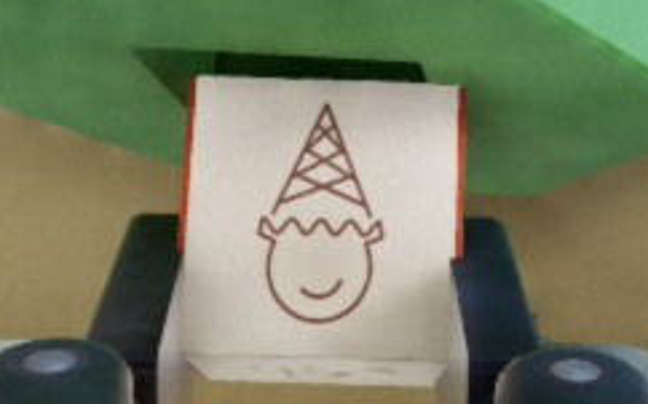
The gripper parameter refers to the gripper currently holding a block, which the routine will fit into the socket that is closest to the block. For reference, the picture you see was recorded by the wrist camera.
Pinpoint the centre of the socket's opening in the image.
[302, 99]
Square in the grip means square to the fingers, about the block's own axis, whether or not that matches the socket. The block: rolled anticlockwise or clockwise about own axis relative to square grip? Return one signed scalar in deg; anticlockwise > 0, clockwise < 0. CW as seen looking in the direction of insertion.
+2
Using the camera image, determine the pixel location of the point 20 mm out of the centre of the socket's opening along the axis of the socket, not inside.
[279, 281]
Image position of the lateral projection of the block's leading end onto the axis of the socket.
[300, 111]
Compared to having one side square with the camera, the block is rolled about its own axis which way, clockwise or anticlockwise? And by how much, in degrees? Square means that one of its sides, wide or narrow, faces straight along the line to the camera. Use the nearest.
Anticlockwise, 2 degrees
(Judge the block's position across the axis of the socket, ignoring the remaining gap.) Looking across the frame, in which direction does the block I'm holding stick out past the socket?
To the right.
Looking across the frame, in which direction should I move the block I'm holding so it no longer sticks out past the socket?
To the left.
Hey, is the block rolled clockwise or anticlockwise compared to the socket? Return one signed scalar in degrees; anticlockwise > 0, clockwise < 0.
-9
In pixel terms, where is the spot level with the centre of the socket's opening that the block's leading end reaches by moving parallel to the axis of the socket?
[333, 103]
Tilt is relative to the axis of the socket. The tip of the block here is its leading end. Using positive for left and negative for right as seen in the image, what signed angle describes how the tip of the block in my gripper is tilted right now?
4°
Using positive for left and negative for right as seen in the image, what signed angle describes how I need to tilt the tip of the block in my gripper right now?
-4°
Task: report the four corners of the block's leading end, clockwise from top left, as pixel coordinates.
[189, 73], [466, 83], [451, 150], [218, 142]
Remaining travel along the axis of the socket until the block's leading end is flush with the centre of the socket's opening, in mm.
1 mm
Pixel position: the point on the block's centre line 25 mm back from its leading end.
[321, 346]
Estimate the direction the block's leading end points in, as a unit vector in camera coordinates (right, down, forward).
[0.03, -0.96, 0.28]
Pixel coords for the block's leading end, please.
[332, 115]
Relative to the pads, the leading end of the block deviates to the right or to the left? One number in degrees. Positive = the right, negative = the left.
+1
